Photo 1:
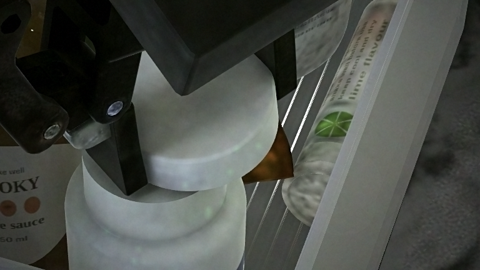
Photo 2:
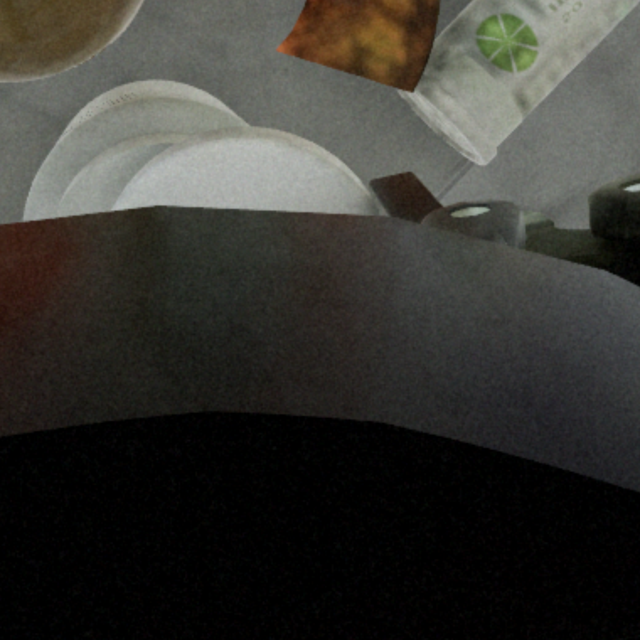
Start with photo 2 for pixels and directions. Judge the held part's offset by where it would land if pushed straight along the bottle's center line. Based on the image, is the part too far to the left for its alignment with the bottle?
No
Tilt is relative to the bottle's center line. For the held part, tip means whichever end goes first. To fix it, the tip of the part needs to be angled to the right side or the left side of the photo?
It needs to be angled to the left side.
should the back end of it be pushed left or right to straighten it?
right
